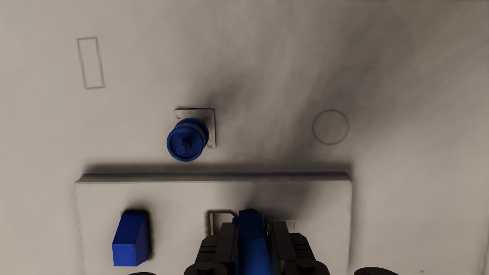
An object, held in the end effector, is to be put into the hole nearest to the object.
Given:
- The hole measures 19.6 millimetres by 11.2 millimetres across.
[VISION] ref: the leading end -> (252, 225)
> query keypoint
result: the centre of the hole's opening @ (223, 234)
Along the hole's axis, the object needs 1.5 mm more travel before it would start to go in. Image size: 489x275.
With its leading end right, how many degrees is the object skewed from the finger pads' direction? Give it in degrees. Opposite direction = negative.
0
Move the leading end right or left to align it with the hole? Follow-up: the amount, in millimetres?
12.0 mm left
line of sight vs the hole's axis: 28 degrees
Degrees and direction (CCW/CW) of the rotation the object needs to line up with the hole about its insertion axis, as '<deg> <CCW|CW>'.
12 CW
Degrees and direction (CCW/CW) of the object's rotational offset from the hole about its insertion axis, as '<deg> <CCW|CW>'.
12 CCW
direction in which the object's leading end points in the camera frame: [0.00, -0.33, 0.94]
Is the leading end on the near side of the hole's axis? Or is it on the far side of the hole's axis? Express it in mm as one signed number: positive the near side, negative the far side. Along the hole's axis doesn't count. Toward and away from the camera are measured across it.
5.9
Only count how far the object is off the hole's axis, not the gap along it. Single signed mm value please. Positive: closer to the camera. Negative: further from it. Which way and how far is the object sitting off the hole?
5.9
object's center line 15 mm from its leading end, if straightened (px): (252, 243)
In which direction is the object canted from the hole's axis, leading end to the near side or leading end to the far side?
near side
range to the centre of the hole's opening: 17.0 cm
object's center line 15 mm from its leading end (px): (253, 247)
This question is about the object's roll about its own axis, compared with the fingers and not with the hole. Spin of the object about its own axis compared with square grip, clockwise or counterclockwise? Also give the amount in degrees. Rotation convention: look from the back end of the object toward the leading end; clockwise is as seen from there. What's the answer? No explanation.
11 degrees counterclockwise
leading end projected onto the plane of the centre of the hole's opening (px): (252, 224)
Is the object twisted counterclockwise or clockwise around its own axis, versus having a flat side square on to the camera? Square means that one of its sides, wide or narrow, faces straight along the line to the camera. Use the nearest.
counterclockwise
